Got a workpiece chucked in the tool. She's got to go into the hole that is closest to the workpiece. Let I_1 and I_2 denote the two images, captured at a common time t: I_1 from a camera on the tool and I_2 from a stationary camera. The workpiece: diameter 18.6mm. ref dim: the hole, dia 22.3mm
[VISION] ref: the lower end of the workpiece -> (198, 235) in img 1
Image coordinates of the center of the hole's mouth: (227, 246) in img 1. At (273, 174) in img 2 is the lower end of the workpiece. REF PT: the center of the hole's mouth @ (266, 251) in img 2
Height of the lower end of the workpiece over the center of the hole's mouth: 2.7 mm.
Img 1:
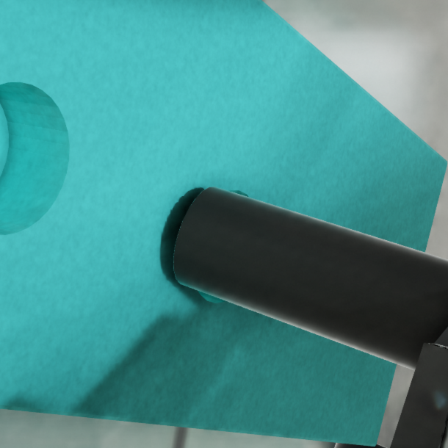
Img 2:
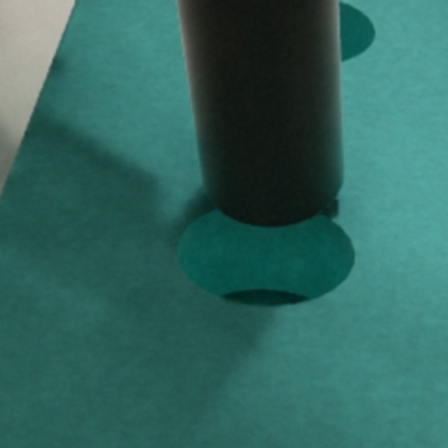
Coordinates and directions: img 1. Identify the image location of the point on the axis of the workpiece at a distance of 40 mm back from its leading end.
(411, 308)
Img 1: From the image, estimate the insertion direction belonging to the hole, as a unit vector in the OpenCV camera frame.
[-0.79, -0.13, 0.60]
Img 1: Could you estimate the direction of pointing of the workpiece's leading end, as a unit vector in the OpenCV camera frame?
[-0.88, -0.26, 0.40]
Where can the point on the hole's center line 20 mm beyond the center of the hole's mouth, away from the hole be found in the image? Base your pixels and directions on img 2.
(269, 113)
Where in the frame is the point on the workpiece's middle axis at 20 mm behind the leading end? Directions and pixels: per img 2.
(263, 59)
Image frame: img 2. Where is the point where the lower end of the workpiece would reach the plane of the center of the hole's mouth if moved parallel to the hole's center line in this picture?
(272, 191)
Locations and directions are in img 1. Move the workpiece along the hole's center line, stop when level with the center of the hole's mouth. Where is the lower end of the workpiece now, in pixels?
(187, 232)
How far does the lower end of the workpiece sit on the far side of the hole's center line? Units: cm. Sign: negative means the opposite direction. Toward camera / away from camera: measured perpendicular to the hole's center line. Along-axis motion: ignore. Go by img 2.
1.35
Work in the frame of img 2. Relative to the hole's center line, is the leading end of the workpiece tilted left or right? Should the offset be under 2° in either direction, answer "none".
Right
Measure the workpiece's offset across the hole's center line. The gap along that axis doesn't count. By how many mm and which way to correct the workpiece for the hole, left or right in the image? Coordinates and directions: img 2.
0.6 mm left
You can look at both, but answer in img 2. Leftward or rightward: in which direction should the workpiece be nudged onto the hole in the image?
Leftward
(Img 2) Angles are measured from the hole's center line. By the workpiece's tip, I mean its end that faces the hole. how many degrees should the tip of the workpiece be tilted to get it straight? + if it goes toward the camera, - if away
+14°
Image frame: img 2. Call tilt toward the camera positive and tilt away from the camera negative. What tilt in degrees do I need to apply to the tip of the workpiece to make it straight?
+14°
